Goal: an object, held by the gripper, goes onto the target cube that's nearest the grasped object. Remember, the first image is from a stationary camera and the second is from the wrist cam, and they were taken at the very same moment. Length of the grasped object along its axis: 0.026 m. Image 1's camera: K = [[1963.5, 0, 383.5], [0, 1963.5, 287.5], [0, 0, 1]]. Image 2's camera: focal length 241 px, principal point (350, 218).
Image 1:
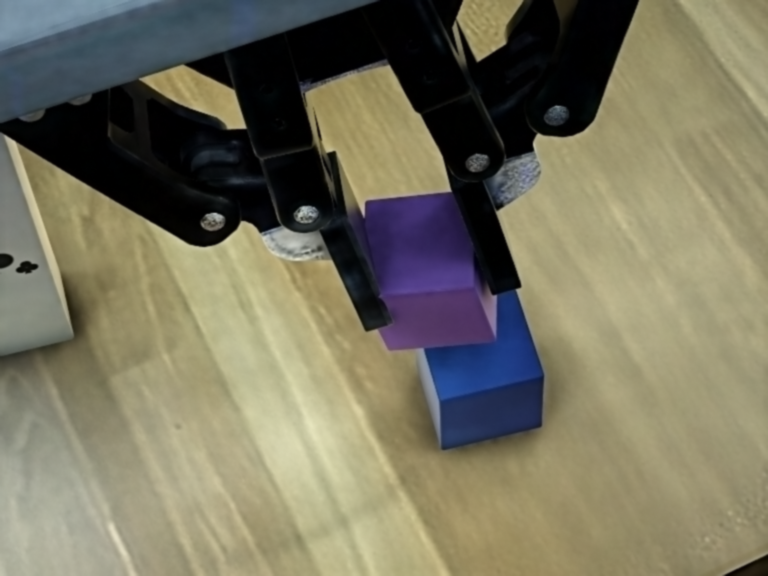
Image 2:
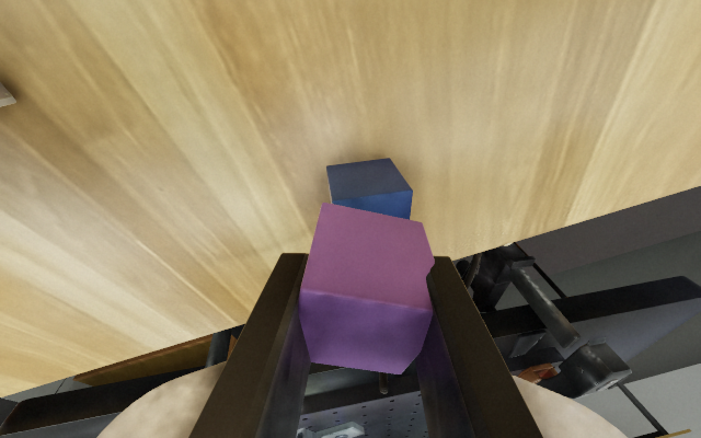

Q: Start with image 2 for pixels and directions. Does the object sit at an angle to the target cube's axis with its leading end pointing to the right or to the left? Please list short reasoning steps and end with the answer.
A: Leading end at (361, 248)
20 mm back along its center line: (360, 314)
If it were straight, that would be at (379, 314)
The difference has a component of 17.8 px to the left
At about 4.75 px/mm, that's 17.8 / 4.75 = 3.7 mm
Its tail end leans asin(3.7 / 20) = 11° that way, so its leading end points to the right
So: Right
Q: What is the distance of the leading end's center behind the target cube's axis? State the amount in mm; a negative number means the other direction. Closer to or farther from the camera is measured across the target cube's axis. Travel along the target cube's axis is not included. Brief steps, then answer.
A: Image 2: leading end at (361, 248), target cube at (373, 227)
Image 1: leading end at (443, 299), target cube at (478, 343)
Let g be the gap along the axis, d the offset away from image 2's camera, and s the offset to the right in image 2
s ≈ -5.5 mm
In image 2 it looks 4.1 mm out along the axis: 0.67 g + 0.74 d + 0.04 s = 4.1
In image 1 it looks 10.2 mm out along the axis: 0.51 g - 0.77 d + 0.39 s = 10.2
Solving: g = 14.0 mm, d = -6.8 mm
So: -6.8
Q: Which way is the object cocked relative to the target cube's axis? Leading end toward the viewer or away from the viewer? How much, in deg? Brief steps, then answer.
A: Leading end at (361, 248)
20 mm back along its center line: (360, 314)
If it were straight, that would be at (379, 314)
The difference has a component of 3.2 px toward the viewer
At about 2.56 px/mm, that's 3.2 / 2.56 = 1.2 mm
Its tail end leans asin(1.2 / 20) = 3° that way, so its leading end points away from the viewer
So: Away, 3 degrees
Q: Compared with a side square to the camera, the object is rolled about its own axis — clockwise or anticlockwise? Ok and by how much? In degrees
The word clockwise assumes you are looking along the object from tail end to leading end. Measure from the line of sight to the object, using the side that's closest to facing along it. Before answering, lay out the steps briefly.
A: Across its leading end, its midline runs from (315, 239) to (405, 256)
Square to the camera, that would run from (315, 247) to (407, 248)
So it's rolled about 14° clockwise
So: Clockwise, 14 degrees
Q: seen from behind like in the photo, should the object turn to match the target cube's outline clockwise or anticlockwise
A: anticlockwise
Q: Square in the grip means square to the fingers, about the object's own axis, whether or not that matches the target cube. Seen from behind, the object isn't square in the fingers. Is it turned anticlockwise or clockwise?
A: clockwise
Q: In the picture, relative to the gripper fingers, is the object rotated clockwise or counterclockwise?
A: It's rotated clockwise.
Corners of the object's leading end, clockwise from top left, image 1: (391, 257), (497, 246), (496, 343), (387, 352)
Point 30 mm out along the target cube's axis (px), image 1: (477, 274)
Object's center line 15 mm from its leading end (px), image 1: (428, 266)
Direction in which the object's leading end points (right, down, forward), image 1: [0.24, 0.50, 0.84]
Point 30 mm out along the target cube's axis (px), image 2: (402, 306)
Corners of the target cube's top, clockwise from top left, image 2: (331, 201), (414, 189), (407, 248), (339, 259)
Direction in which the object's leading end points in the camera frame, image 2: [0.04, -0.60, 0.80]
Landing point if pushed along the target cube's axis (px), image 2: (352, 217)
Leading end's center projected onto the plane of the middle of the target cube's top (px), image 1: (444, 330)
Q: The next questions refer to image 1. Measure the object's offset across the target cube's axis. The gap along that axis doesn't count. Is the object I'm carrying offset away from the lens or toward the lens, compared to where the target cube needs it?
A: It's offset away from the lens.
